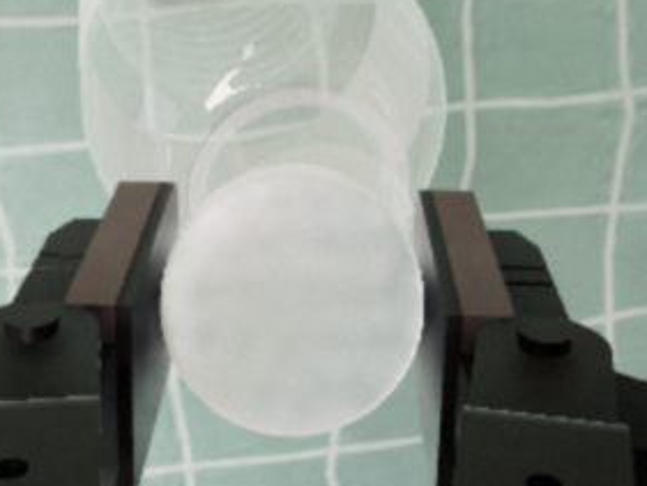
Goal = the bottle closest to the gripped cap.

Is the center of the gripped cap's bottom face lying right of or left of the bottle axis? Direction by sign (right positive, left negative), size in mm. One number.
-4.7

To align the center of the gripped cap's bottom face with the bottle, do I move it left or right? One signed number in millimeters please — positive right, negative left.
4.7

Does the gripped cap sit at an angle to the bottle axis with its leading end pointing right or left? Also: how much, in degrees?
Right, 2.9°

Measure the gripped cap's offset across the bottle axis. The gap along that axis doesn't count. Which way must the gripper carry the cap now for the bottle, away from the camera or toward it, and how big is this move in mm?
Toward the camera, 0.9 mm.

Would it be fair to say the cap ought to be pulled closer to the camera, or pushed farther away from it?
pulled

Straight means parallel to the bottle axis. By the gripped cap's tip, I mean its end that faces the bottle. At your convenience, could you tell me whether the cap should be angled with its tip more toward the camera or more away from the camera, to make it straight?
Toward

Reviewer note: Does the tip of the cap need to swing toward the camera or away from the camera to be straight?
The tip needs to swing 20.5° toward the camera.

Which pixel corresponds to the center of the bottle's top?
[316, 237]

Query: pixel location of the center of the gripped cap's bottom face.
[293, 286]

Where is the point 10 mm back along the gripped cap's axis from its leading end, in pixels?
[292, 301]

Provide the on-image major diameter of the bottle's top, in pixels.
204 px

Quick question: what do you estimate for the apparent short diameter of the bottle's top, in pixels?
180 px

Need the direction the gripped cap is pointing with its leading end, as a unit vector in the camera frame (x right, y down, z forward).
[0.00, -0.03, 1.00]

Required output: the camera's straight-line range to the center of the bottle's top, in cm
16.8 cm

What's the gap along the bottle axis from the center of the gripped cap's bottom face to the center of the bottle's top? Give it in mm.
8.0 mm

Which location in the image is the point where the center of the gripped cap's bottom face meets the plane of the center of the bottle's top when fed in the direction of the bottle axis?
[283, 256]

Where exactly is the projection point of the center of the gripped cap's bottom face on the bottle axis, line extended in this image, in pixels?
[327, 266]

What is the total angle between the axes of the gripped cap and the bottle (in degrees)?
20.7°
